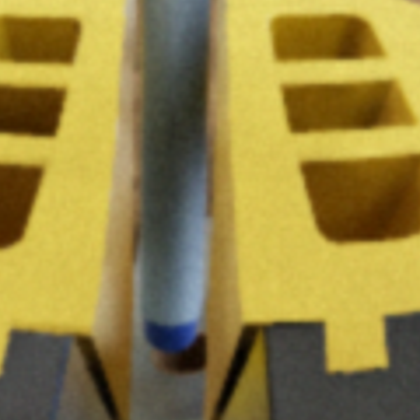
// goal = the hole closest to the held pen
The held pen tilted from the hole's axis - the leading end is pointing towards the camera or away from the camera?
Away

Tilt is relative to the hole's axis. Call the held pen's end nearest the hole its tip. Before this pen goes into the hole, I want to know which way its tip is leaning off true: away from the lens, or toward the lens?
Away from the lens
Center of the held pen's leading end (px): (169, 341)
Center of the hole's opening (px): (188, 352)
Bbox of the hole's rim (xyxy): [154, 333, 222, 372]
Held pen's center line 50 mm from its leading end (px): (175, 56)
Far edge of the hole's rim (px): (184, 334)
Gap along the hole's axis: 2.3 mm
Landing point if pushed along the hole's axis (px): (172, 351)
